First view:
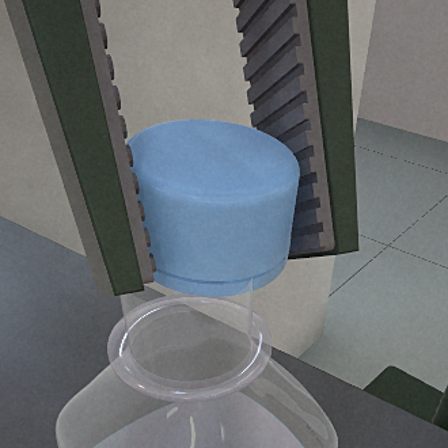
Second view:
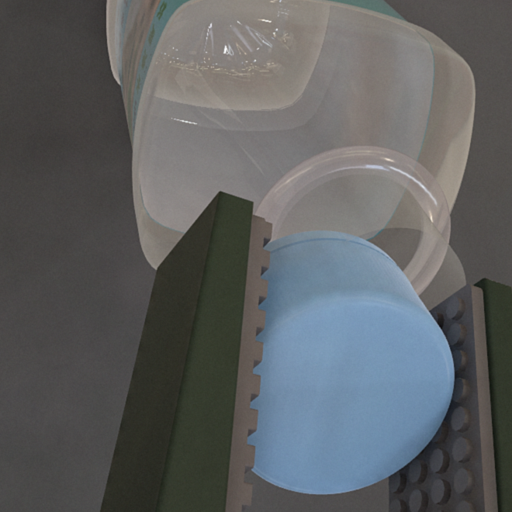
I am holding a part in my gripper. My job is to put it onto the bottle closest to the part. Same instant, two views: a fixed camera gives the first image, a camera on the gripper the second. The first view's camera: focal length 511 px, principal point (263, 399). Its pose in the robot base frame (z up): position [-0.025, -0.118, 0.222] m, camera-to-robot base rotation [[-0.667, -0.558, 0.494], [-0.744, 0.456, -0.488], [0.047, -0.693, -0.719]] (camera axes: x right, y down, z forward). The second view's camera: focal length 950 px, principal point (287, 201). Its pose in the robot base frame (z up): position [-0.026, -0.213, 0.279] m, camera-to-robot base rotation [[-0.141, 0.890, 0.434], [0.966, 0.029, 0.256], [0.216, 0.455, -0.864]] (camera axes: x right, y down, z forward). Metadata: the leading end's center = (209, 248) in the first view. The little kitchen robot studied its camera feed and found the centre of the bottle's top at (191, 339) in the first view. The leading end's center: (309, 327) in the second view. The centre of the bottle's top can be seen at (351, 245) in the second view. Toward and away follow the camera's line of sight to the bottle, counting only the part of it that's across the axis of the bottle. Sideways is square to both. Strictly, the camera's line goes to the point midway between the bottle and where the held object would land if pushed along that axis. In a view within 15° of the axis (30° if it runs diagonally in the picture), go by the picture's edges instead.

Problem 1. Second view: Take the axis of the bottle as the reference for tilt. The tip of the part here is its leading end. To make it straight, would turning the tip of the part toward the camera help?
Yes
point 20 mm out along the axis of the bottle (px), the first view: (184, 251)
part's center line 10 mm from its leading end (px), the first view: (211, 201)
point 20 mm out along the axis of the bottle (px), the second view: (390, 315)
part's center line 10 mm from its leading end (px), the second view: (326, 364)
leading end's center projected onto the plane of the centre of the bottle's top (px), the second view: (287, 275)
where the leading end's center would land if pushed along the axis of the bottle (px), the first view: (211, 308)

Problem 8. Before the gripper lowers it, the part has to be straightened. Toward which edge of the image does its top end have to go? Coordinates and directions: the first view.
Left

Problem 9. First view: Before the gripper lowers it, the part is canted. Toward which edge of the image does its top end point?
Right
